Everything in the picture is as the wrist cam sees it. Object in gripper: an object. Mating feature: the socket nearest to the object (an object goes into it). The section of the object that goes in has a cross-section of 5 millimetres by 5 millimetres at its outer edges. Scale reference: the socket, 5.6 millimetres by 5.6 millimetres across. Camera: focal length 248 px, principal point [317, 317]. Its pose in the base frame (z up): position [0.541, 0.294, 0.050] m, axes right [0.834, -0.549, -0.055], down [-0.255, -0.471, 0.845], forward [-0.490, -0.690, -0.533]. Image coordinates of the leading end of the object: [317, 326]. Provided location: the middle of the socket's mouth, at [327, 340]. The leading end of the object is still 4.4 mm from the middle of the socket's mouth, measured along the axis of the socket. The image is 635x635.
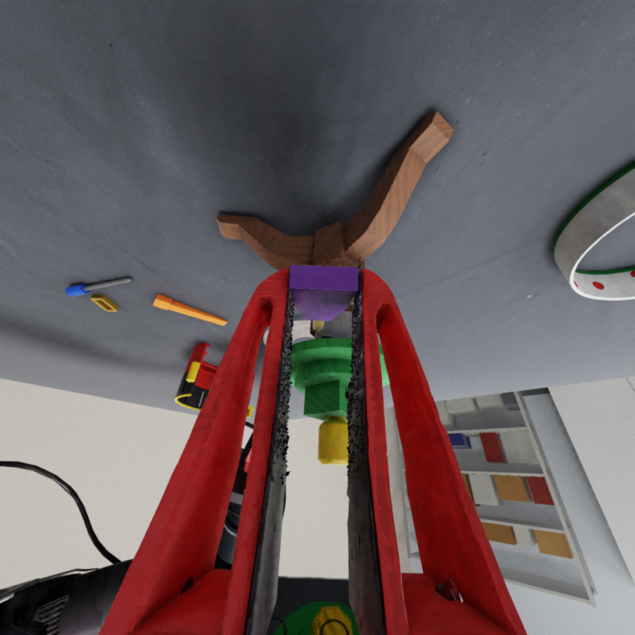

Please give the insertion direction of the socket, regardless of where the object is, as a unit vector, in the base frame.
[-0.61, -0.79, 0.00]
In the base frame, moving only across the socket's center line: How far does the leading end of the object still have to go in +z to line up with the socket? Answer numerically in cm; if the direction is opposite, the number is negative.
0.5
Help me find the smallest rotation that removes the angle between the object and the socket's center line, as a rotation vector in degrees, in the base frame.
[-17, 13, -2]
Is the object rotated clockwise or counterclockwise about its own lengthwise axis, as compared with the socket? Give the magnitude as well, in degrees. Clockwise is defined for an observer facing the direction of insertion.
Hard to tell from this view: probably between 15° clockwise and 13° counterclockwise. A closer look or another angle would help.
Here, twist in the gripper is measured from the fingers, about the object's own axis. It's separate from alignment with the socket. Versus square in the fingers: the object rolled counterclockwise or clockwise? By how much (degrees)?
Can't tell exactly from this view: somewhere between 24° clockwise and 5° counterclockwise. A closer look or another angle would help.
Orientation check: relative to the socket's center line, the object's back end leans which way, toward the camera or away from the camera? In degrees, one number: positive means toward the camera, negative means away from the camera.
21
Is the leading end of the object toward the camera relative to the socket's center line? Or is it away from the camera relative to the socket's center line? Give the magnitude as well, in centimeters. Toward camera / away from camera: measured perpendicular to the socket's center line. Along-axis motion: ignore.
0.5 cm away
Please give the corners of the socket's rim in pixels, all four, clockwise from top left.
[322, 335], [333, 335], [332, 345], [321, 345]
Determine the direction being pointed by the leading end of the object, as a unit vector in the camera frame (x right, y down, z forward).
[-0.02, 0.19, 0.98]
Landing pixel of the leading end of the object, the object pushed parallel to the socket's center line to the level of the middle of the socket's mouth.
[317, 330]
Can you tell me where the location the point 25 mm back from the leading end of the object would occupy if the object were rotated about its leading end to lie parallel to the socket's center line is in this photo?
[321, 298]
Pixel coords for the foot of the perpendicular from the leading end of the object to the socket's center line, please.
[328, 336]
